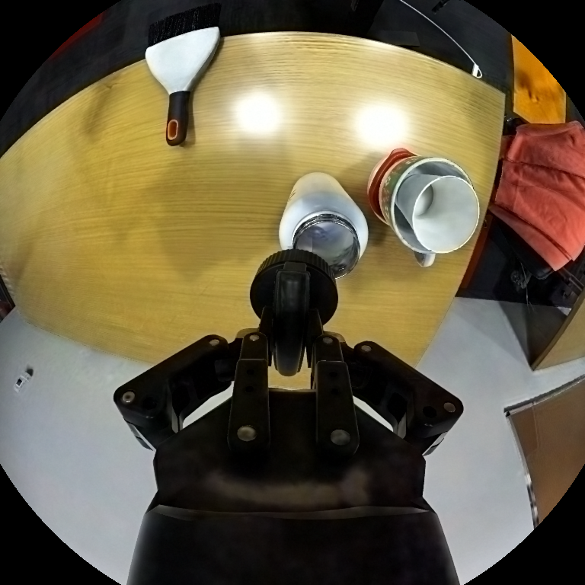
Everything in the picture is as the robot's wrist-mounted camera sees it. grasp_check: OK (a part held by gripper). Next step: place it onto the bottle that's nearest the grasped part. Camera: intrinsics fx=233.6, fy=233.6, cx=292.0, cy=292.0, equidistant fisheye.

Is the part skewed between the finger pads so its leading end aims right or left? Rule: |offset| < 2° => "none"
Right
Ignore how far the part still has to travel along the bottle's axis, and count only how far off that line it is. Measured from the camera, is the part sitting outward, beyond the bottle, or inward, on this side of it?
Outward
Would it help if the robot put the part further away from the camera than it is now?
No
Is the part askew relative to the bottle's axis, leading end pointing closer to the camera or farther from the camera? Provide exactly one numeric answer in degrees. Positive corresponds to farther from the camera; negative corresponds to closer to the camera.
1
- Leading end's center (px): [295, 285]
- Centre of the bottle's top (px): [327, 252]
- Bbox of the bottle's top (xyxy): [293, 220, 359, 281]
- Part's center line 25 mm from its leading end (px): [293, 303]
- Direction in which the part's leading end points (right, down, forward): [0.07, -0.56, 0.83]
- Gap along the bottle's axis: 20.1 mm
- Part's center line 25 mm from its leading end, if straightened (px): [293, 304]
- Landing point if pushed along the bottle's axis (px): [296, 273]
